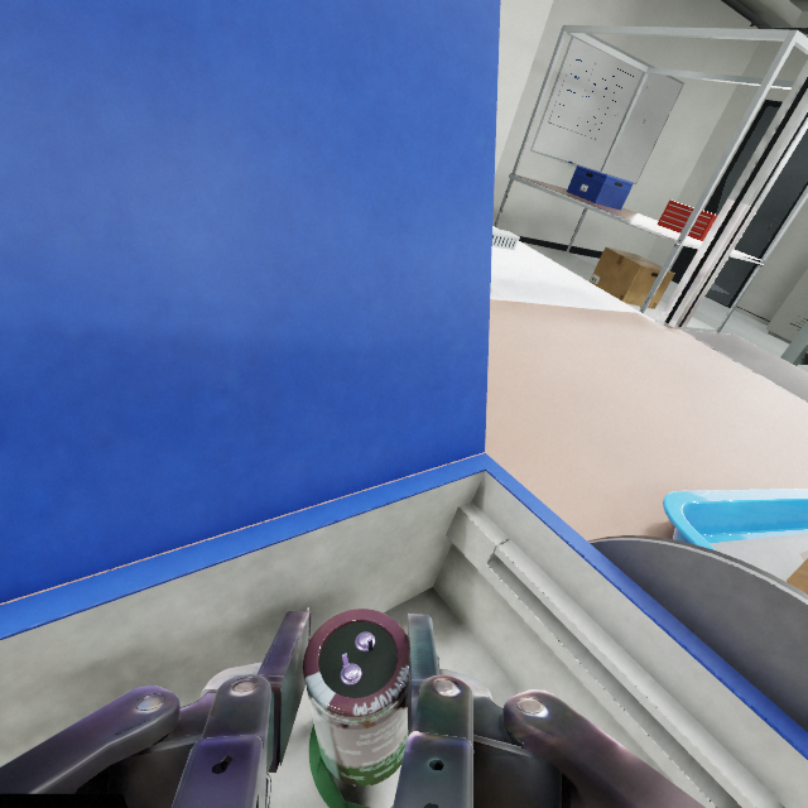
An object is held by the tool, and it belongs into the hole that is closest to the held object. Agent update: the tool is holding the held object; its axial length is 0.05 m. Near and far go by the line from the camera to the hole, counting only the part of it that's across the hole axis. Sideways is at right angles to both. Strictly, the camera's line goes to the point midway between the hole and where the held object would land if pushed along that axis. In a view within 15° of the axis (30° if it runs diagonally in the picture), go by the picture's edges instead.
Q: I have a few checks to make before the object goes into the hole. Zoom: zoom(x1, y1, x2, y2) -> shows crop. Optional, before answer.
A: zoom(220, 538, 490, 808)
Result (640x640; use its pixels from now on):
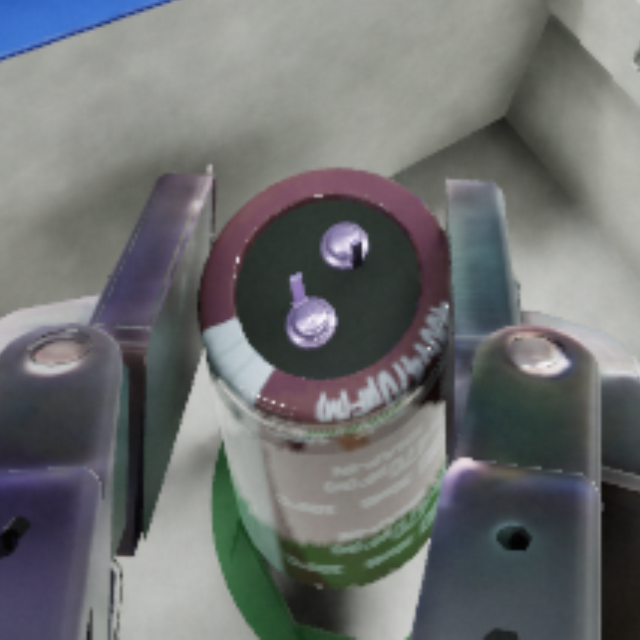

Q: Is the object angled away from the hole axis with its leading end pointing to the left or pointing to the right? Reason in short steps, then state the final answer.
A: Leading end at (345, 463)
50 mm back along its center line: (326, 261)
If it were straight, that would be at (441, 253)
The difference has a component of 98.6 px to the left
At about 8.72 px/mm, that's 98.6 / 8.72 = 11.3 mm
Its upper end leans asin(11.3 / 50) = 13° that way, so its leading end points to the right
So: Right

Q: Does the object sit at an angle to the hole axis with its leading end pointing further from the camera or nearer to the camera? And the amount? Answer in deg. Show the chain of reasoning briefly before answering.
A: Leading end at (345, 463)
50 mm back along its center line: (326, 261)
If it were straight, that would be at (441, 253)
The difference has a component of 56.3 px nearer to the camera
At about 7.72 px/mm, that's 56.3 / 7.72 = 7.3 mm
Its upper end leans asin(7.3 / 50) = 8° that way, so its leading end points further from the camera
So: 8 degrees further

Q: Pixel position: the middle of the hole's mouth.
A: (366, 497)

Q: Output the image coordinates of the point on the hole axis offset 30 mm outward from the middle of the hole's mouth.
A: (421, 386)

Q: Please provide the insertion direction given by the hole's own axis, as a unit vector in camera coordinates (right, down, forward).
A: [-0.26, 0.83, 0.50]

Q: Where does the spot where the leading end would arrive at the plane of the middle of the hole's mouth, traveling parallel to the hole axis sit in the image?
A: (335, 484)

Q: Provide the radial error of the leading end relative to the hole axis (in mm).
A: 4.7
